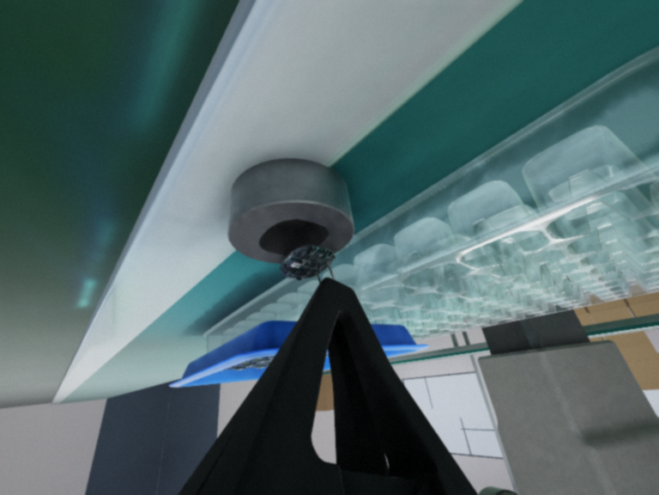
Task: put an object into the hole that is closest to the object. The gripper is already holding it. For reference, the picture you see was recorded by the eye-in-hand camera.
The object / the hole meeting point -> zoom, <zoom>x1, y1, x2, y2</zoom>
<zoom>220, 190, 360, 330</zoom>
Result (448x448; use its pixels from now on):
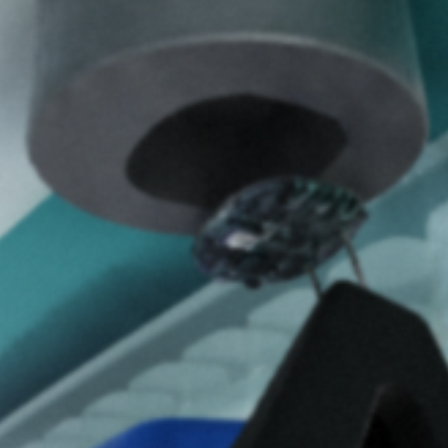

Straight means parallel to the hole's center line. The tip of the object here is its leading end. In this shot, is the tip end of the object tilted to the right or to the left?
It's tilted to the left.

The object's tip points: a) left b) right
a

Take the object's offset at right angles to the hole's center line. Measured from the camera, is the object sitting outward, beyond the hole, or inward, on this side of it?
Outward

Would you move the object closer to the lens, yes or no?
Yes

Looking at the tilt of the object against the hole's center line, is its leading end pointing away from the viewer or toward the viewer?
Away
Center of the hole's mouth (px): (235, 158)
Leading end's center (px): (277, 231)
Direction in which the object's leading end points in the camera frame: [-0.20, -0.80, 0.56]
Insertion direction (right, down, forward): [-0.11, -0.89, 0.44]
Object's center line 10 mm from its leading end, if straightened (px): (283, 302)
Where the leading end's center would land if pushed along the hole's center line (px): (276, 217)
